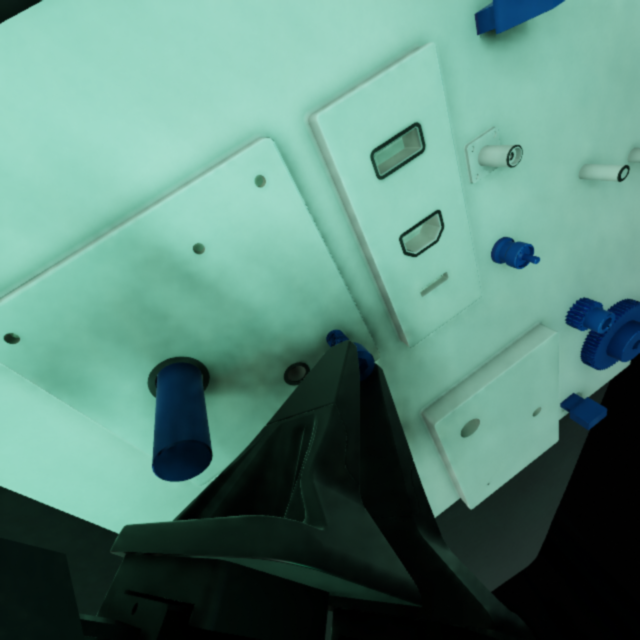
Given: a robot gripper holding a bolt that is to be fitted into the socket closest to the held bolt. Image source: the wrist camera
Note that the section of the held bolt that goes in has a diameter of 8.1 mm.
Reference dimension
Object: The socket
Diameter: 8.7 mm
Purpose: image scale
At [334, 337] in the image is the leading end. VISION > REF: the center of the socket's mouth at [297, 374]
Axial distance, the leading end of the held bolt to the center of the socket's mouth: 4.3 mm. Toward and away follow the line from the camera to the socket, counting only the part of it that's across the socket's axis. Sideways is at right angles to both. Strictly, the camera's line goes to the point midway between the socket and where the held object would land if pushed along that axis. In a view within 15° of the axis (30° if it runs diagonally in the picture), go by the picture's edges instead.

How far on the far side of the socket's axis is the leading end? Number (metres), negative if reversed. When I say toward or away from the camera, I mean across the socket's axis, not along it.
-0.0080

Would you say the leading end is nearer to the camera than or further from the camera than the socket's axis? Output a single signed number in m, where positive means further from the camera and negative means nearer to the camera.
-0.0080

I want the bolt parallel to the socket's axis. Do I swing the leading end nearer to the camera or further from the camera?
nearer
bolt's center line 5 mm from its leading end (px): [338, 341]
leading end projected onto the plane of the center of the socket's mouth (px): [330, 333]
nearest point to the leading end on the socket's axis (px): [300, 379]
